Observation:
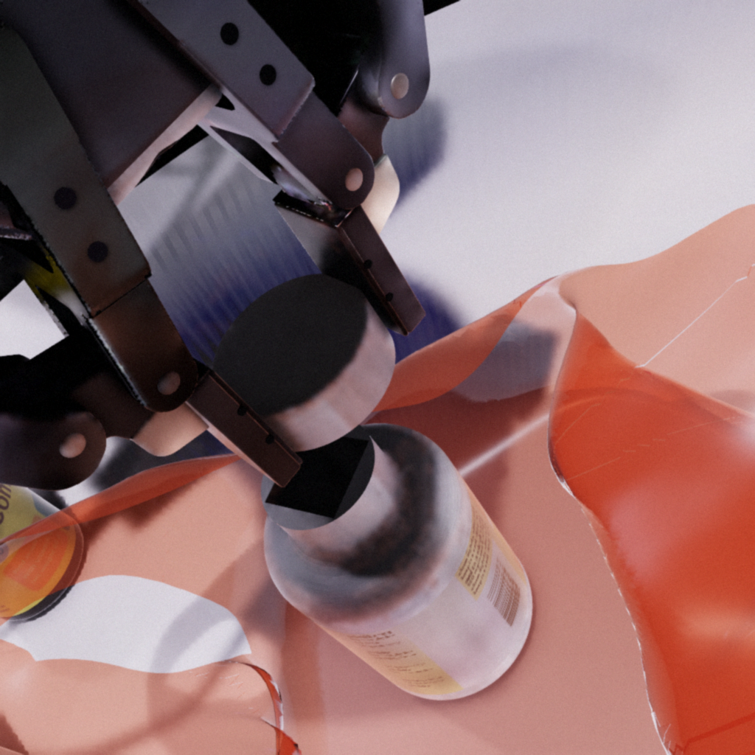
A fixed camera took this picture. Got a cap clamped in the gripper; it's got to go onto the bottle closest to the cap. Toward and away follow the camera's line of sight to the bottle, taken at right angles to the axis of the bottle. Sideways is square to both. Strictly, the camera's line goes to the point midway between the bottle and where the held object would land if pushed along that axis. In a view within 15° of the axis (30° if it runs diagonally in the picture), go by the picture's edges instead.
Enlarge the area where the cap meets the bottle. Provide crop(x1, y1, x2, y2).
crop(160, 220, 480, 540)
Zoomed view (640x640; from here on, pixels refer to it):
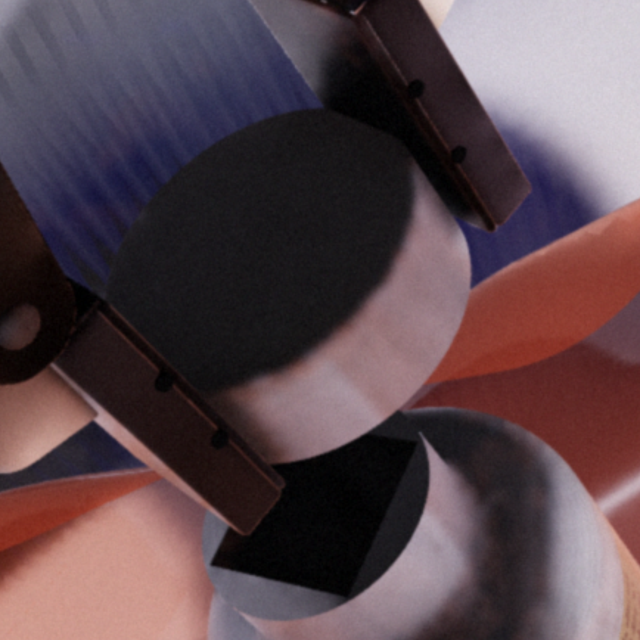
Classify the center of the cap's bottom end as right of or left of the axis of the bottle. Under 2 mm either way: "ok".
Right
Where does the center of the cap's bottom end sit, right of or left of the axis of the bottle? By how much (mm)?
Right, 15 mm
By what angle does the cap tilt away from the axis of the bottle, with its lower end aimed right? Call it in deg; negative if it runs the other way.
1
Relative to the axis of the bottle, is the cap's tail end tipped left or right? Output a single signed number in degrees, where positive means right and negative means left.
-1
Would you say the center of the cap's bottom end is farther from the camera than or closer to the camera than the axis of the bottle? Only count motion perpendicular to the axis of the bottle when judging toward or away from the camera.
Farther
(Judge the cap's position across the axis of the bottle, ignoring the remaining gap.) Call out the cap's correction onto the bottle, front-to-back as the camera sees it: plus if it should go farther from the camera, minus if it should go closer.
-5 mm
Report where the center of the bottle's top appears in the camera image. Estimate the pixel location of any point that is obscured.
(313, 503)
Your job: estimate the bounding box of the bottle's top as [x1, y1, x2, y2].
[201, 396, 429, 618]
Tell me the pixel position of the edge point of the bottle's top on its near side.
(376, 581)
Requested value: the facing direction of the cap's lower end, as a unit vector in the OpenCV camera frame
[0.42, 0.57, 0.71]
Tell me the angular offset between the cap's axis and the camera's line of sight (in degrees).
48°
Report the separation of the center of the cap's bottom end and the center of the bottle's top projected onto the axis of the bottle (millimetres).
18 mm
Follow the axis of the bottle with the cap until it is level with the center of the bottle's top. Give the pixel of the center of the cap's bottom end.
(383, 401)
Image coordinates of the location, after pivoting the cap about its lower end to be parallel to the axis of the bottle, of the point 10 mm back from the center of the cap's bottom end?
(274, 265)
